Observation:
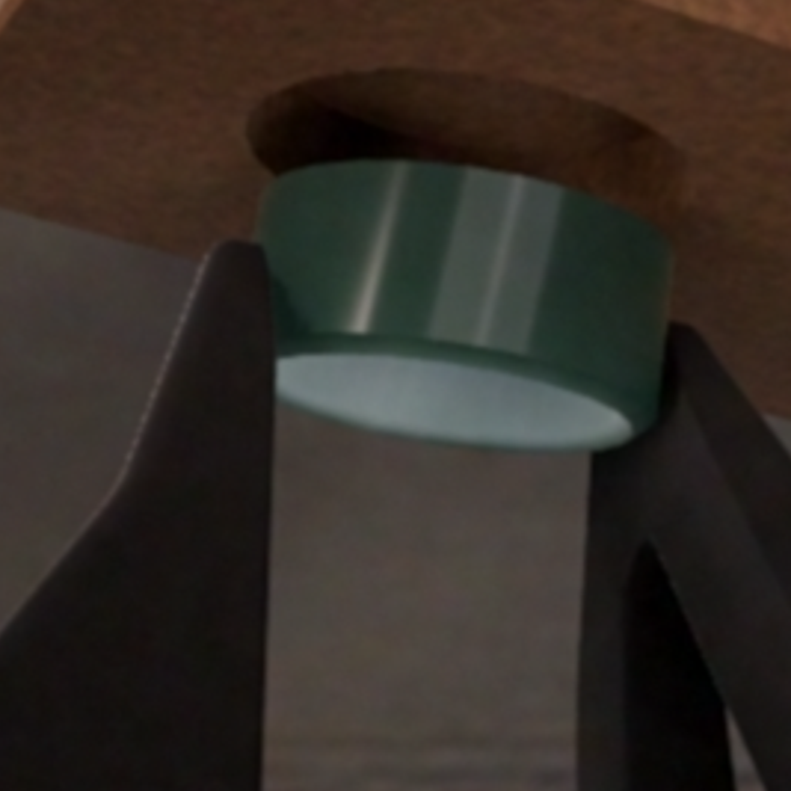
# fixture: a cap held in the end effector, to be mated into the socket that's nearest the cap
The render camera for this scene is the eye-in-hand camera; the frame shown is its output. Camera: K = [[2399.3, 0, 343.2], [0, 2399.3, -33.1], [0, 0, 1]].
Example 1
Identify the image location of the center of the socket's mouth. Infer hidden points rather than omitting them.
(468, 164)
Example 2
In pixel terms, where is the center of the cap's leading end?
(465, 230)
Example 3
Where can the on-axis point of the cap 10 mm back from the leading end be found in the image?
(445, 376)
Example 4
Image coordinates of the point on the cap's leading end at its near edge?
(473, 167)
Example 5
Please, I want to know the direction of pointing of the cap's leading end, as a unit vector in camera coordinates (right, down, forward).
[0.15, -0.91, 0.37]
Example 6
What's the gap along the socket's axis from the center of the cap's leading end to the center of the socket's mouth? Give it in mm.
2.7 mm
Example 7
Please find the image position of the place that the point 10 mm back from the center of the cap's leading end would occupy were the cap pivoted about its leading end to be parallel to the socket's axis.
(446, 374)
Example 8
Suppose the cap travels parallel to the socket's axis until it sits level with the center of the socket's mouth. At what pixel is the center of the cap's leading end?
(470, 193)
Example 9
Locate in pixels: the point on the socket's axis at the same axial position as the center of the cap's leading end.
(463, 202)
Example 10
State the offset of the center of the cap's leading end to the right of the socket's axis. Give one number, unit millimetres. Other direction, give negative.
0.4
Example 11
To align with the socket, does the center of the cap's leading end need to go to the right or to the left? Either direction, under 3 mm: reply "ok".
ok
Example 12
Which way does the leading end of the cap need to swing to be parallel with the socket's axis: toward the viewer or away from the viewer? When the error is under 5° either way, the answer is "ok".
ok
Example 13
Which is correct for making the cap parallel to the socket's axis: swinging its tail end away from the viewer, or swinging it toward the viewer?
Toward
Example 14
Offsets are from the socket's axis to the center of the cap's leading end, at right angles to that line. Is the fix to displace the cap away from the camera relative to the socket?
No
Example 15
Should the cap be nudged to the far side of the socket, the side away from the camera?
No
